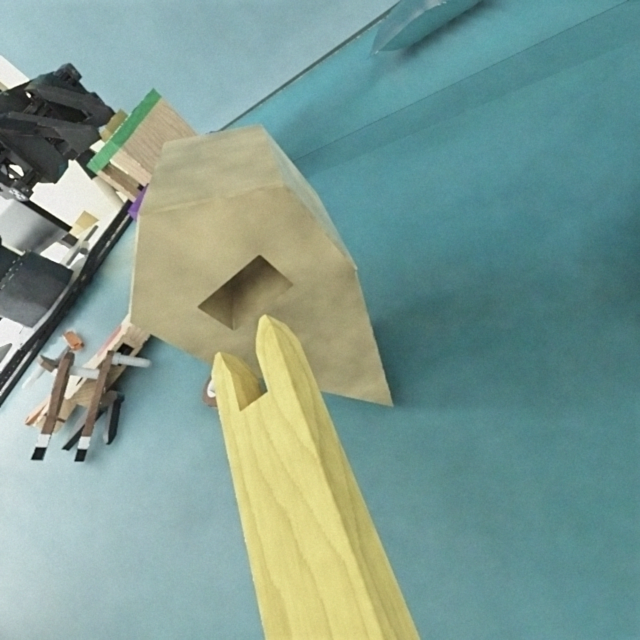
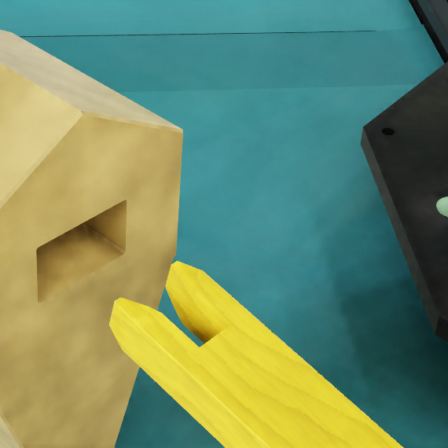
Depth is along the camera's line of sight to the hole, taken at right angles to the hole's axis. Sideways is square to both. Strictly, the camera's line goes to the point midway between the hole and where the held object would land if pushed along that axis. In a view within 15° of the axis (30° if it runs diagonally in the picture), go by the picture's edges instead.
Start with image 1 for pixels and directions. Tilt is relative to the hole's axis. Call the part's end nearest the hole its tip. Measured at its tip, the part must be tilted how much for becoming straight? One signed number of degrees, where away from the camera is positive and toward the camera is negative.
+9°
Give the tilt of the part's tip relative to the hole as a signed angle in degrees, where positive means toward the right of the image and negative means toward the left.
-9°
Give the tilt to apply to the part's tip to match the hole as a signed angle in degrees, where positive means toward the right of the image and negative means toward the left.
+9°
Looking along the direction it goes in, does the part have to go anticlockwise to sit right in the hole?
No
